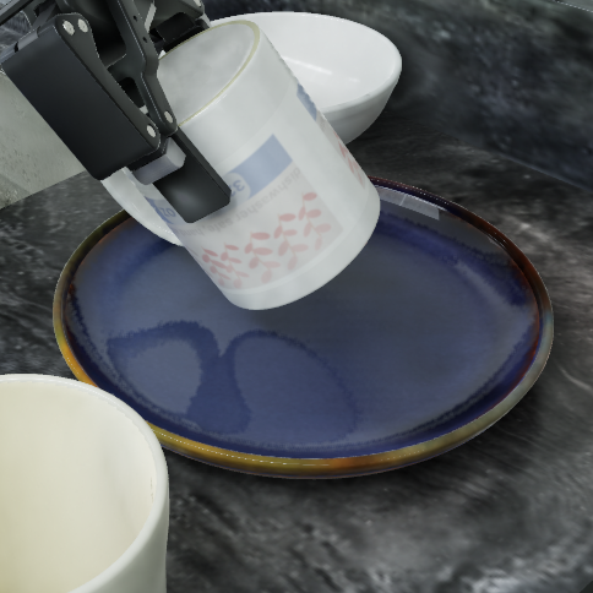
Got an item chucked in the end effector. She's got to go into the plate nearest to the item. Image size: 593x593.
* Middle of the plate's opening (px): x=296, y=290
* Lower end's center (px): x=300, y=243
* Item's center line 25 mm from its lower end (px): x=269, y=203
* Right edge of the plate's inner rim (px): x=542, y=296
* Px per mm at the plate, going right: 2.2
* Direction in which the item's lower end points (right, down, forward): [0.59, 0.71, 0.39]
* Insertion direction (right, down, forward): [0.07, 0.85, 0.52]
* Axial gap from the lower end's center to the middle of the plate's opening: 24.8 mm
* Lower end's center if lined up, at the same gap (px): x=296, y=244
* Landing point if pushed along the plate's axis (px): x=299, y=288
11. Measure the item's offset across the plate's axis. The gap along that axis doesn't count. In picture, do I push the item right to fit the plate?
No
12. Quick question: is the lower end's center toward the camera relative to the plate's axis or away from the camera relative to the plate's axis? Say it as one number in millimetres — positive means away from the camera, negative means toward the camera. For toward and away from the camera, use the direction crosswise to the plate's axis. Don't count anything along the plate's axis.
1.3
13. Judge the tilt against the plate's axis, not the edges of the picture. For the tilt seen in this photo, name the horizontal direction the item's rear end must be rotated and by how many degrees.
Right, 32°
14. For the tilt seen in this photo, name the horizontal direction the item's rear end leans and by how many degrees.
Left, 32°
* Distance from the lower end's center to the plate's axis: 2.0 mm
